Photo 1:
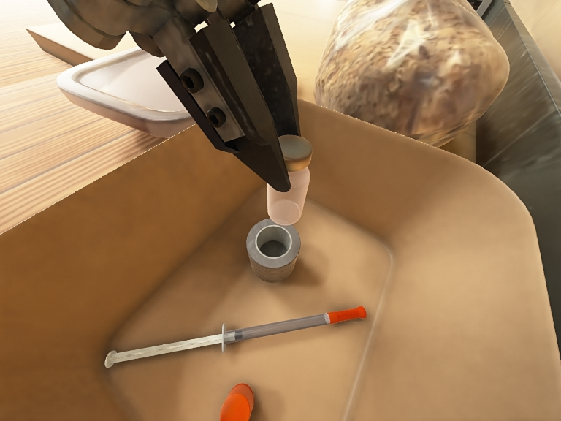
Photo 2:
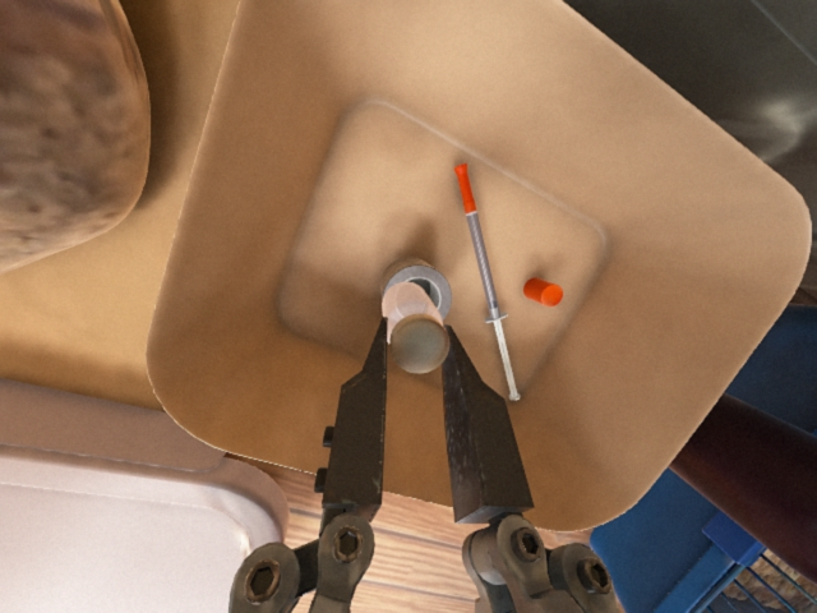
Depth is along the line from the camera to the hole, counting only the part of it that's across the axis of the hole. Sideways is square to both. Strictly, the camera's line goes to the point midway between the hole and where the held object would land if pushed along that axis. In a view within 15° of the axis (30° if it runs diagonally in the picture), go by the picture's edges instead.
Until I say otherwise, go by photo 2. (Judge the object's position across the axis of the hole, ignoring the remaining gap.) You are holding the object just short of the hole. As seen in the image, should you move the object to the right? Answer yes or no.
Yes

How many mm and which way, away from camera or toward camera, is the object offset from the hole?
9 mm toward the camera.
